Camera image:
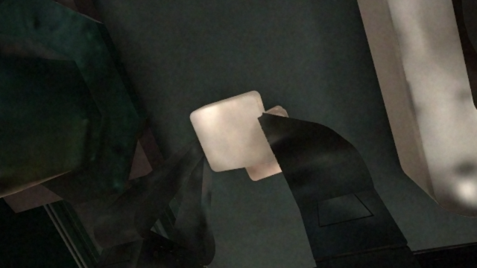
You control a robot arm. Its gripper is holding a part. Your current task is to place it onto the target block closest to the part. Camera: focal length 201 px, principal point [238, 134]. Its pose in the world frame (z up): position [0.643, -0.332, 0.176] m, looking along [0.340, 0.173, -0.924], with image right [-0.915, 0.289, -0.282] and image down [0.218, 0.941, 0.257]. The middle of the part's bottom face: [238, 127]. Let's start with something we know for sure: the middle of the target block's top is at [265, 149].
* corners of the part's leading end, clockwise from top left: [200, 106], [258, 88], [276, 147], [221, 161]
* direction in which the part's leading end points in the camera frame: [0.16, -0.31, 0.94]
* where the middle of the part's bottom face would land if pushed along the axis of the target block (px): [241, 125]
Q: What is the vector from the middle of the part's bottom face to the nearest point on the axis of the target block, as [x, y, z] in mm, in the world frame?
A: [-12.2, 20.8, 0.0]
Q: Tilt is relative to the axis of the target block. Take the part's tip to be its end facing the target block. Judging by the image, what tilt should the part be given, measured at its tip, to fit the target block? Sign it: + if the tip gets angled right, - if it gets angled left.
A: 7.3°
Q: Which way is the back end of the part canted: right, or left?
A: It's canted right.
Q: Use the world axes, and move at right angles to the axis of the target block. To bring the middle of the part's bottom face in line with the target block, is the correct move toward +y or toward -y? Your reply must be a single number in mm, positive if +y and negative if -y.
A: +21
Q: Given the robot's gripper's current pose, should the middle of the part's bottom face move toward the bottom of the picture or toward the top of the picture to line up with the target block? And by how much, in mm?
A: 16 mm down
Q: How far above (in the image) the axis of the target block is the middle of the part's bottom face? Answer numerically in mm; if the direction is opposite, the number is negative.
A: +16
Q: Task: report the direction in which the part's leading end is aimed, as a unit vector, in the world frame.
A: [0.11, -0.08, -0.99]
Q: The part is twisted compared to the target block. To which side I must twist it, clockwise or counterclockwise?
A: Counterclockwise
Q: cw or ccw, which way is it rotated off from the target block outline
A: cw
